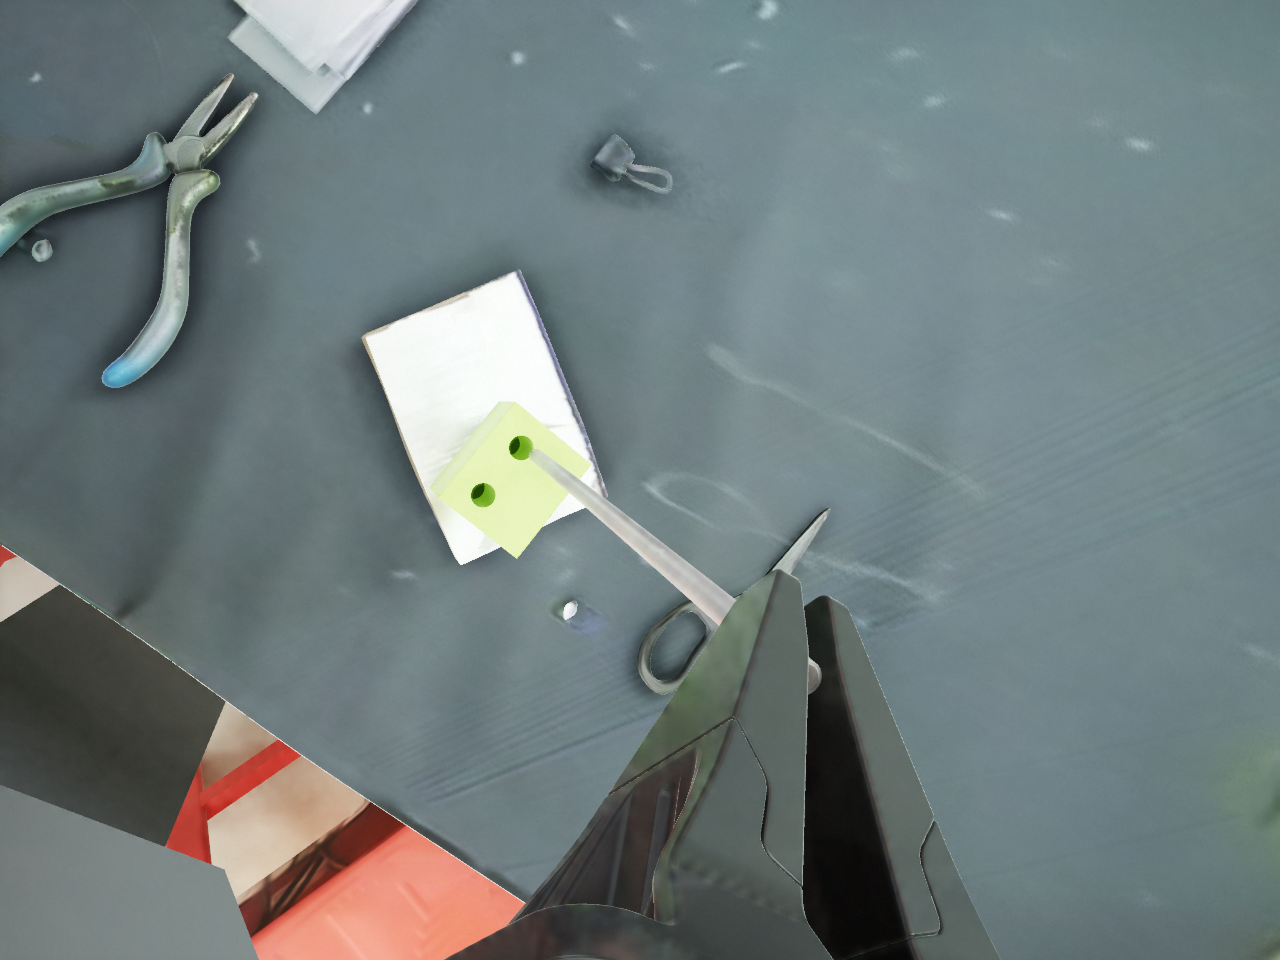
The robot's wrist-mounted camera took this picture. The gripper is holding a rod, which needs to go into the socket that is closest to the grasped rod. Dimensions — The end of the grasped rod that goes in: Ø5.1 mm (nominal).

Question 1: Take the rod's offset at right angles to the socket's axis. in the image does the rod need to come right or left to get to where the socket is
left

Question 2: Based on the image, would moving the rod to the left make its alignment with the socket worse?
No

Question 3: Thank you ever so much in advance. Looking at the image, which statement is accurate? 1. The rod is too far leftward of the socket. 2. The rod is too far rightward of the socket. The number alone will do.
2

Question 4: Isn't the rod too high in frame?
No

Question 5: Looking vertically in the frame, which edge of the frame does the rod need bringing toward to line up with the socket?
The top edge

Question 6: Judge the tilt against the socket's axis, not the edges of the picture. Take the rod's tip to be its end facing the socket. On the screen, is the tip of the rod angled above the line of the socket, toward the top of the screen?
Yes
